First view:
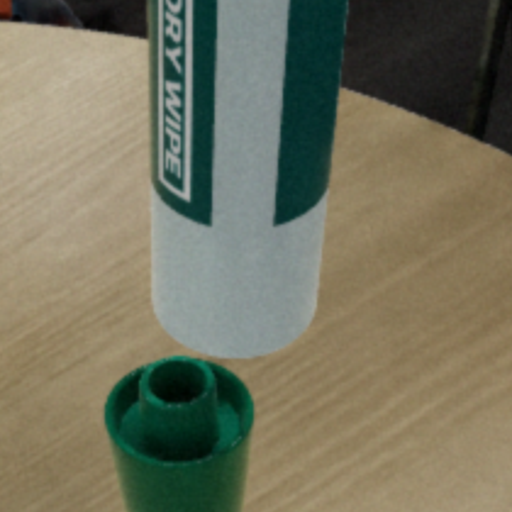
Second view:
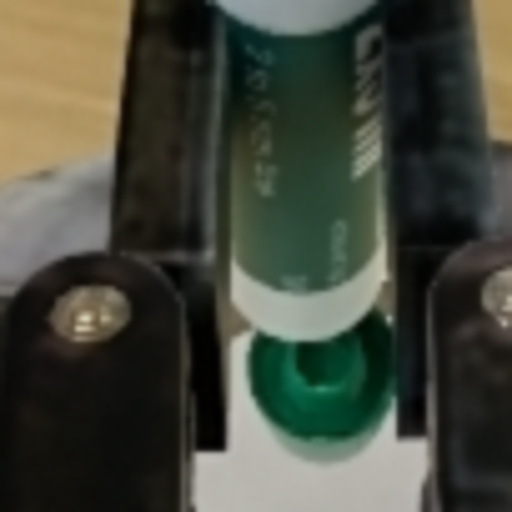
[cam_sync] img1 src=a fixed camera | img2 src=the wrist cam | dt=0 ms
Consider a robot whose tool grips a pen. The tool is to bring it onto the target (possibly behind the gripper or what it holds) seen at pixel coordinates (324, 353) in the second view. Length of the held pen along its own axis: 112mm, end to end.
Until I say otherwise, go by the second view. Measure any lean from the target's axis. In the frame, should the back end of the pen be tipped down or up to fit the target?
down
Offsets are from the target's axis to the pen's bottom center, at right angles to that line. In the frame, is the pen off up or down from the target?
up
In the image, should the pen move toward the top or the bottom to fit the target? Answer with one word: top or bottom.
bottom
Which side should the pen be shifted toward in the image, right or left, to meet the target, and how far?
Right, 2.4 mm
